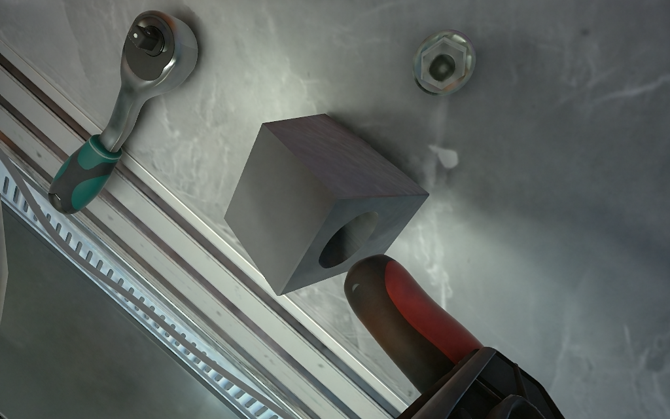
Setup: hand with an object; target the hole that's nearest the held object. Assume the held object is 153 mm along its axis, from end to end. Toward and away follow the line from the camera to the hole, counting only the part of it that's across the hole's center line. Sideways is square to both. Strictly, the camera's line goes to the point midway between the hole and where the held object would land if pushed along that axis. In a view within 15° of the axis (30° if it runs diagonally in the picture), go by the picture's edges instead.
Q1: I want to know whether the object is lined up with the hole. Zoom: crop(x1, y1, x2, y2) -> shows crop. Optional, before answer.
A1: crop(240, 120, 500, 380)
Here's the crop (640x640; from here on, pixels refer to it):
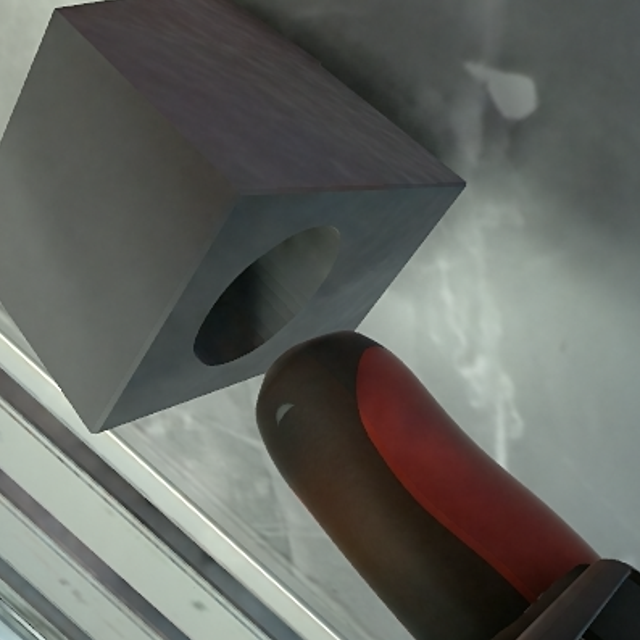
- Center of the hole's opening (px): (270, 298)
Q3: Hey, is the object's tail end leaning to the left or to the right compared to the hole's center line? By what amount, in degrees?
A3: 0.0 degrees
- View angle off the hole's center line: 69.1 degrees
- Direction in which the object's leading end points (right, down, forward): [-0.63, -0.65, 0.43]
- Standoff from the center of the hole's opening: 7.6 mm
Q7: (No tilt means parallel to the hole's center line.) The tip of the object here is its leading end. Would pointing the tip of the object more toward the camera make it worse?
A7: Yes
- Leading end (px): (288, 359)
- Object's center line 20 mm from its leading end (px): (404, 487)
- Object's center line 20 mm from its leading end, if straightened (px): (403, 487)
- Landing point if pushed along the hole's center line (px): (250, 317)
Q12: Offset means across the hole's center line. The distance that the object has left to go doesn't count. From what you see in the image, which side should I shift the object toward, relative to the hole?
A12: The right
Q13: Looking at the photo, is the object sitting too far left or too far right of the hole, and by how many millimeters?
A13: Too far left, 3.6 mm
